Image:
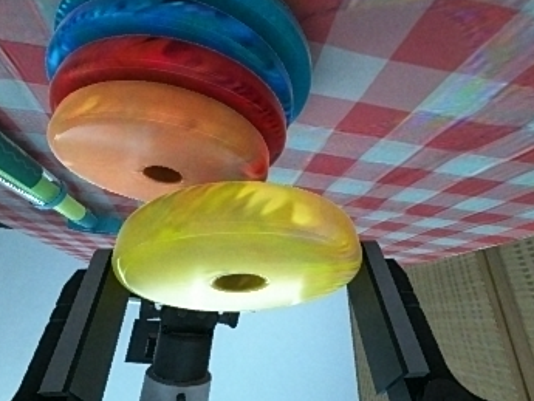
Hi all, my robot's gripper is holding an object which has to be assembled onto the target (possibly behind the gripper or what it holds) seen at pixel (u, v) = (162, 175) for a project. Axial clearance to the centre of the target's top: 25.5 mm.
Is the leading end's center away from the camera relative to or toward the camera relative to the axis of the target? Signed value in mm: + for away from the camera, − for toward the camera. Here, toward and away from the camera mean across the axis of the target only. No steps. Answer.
-15
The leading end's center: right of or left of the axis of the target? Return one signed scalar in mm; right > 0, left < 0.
33
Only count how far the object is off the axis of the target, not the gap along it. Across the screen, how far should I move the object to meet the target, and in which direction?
33 mm to the left
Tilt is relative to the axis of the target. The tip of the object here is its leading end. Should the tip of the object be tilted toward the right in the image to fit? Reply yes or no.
yes
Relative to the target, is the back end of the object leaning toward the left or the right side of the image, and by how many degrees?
Toward the right side, 4 degrees
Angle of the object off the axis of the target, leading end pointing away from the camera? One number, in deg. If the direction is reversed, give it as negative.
12
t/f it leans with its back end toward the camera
true
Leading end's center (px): [239, 240]
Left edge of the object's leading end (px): [125, 232]
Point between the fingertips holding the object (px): [239, 250]
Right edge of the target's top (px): [260, 190]
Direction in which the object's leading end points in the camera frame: [-0.04, -0.74, 0.67]
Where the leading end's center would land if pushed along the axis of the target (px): [246, 173]
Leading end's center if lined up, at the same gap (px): [147, 237]
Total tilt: 13°
